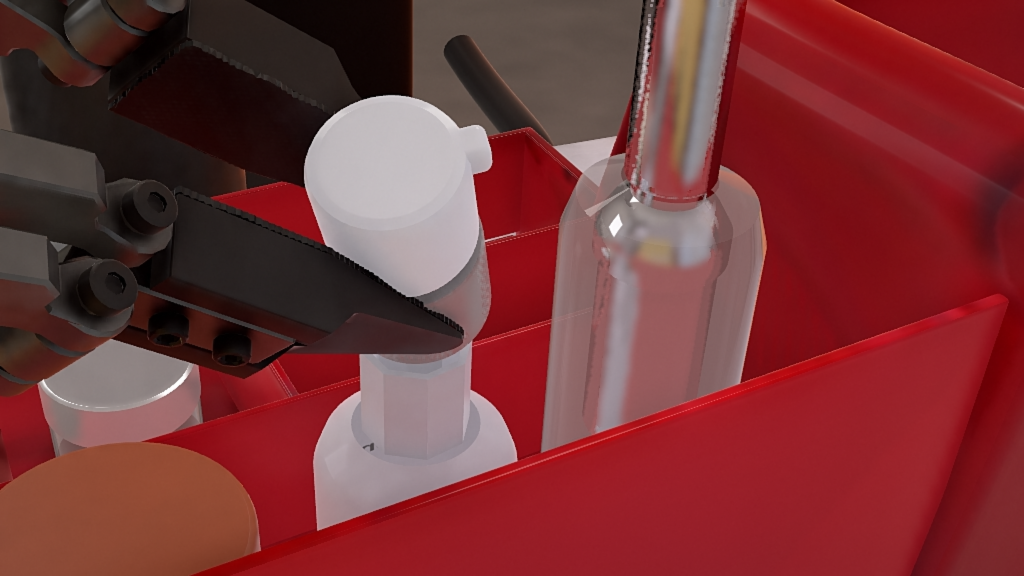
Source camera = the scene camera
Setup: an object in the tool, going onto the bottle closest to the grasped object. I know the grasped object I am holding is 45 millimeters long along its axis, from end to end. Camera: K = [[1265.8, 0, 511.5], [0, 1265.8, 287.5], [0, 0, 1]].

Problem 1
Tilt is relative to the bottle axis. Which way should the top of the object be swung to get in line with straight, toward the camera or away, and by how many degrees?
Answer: Away from the camera, 27.2°
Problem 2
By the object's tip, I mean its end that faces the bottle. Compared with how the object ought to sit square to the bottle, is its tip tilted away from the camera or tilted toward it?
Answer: Away from the camera
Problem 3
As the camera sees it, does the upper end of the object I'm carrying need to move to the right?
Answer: Yes
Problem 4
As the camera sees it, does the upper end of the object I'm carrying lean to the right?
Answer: No
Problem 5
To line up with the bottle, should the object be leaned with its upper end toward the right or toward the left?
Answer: Its upper end should be leaned toward the right.
